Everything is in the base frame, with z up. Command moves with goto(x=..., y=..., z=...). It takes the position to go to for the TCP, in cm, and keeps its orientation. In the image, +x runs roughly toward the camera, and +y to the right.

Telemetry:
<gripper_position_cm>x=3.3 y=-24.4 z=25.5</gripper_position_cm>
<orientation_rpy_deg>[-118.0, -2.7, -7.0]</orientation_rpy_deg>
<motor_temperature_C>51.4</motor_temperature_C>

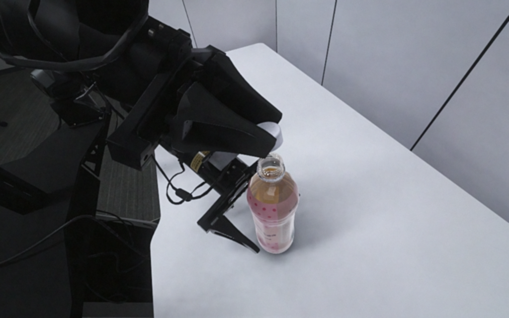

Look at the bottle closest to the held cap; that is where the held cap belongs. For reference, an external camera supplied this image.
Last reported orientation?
[-118.0, -2.7, -7.0]
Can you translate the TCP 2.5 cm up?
goto(x=3.3, y=-24.4, z=28.0)
